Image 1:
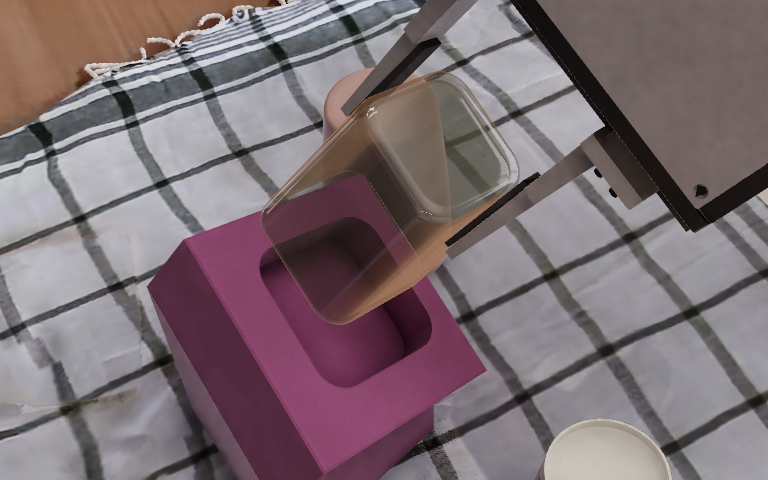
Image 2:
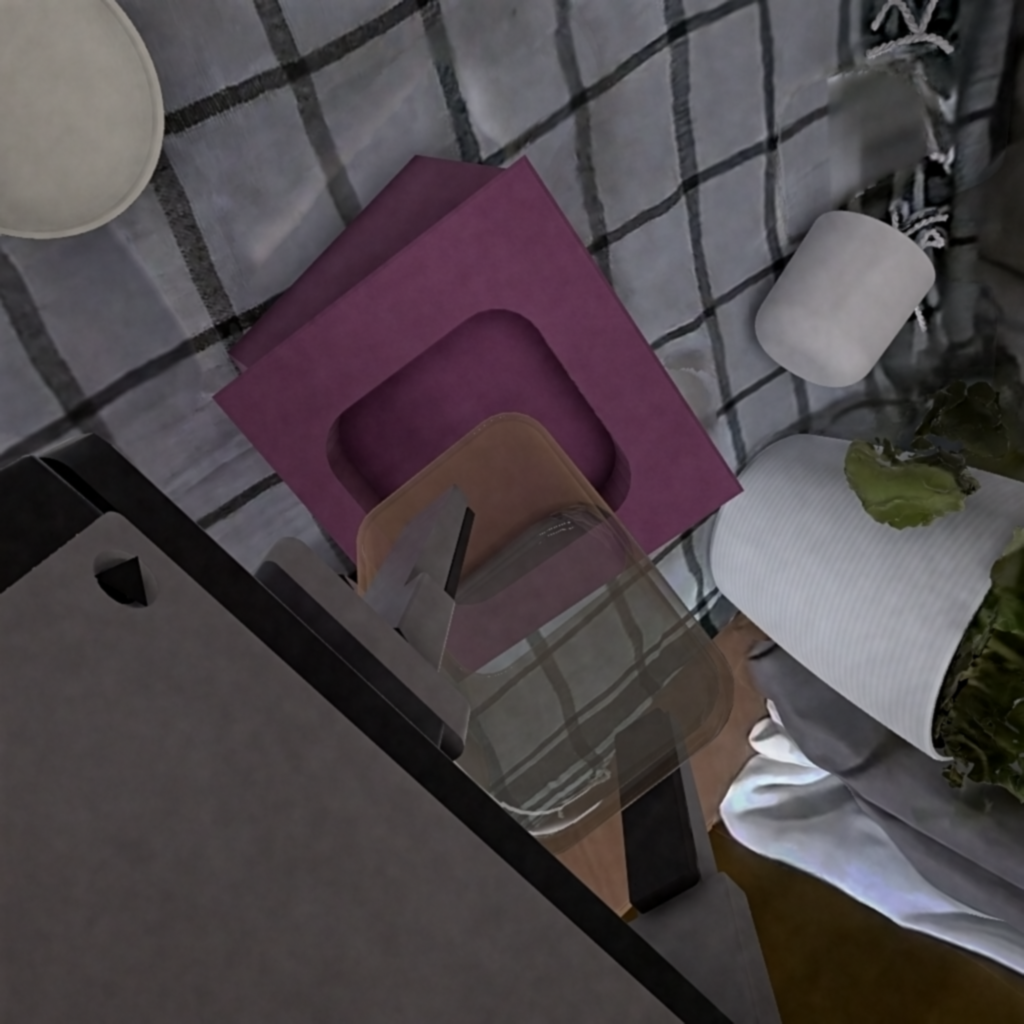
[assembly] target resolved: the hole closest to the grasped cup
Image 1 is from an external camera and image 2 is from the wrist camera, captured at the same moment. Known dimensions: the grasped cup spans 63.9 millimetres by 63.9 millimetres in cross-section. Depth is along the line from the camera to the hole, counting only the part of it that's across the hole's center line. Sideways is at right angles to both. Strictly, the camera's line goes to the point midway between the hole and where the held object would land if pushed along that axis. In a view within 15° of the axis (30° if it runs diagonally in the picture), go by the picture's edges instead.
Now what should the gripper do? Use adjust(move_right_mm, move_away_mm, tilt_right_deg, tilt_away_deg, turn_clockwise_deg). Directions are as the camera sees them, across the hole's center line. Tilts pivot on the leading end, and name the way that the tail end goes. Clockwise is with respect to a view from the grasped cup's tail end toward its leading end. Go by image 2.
adjust(-2.4, -24.6, -5, 4, 2)
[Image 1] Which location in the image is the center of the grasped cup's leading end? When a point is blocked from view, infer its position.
(343, 243)
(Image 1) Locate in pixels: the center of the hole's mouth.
(348, 297)
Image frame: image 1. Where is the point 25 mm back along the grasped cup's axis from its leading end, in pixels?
(367, 219)
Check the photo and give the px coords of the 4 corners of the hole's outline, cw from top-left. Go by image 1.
(247, 256), (362, 209), (442, 335), (333, 398)
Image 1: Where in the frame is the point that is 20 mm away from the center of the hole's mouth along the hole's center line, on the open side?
(371, 278)
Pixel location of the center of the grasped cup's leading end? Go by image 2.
(497, 550)
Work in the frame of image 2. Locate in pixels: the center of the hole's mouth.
(481, 465)
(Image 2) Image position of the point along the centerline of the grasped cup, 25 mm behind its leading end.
(509, 578)
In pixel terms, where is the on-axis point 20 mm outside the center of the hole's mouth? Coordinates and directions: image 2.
(482, 485)
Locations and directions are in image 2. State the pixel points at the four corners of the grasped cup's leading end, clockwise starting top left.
(337, 537), (517, 393), (649, 563), (479, 695)
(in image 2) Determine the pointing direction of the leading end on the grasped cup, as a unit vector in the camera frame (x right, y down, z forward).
[-0.13, -0.24, 0.96]
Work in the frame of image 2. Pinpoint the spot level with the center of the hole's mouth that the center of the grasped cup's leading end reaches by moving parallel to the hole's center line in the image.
(497, 546)
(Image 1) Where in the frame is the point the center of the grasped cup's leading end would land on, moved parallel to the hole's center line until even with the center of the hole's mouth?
(339, 247)
